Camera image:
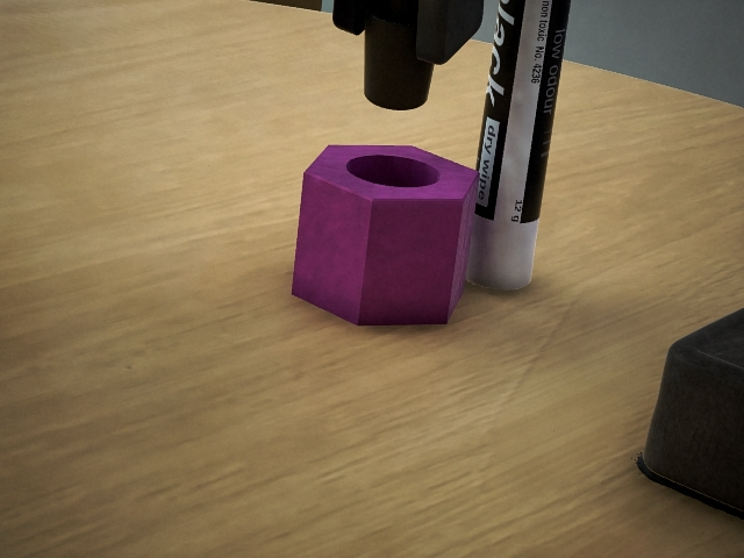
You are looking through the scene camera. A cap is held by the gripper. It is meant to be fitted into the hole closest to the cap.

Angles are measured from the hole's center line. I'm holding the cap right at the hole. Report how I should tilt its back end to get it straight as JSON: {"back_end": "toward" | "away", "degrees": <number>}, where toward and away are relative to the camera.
{"back_end": "away", "degrees": 12}
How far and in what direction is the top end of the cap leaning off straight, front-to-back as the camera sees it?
12° toward the camera
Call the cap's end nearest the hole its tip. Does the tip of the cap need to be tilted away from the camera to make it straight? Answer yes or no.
no
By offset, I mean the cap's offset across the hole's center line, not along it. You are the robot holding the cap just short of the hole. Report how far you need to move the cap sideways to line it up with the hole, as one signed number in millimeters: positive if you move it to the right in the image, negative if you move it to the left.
+1.6 mm
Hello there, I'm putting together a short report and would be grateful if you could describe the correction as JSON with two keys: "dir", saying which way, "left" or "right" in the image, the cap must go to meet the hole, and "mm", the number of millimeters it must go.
{"dir": "right", "mm": 1.6}
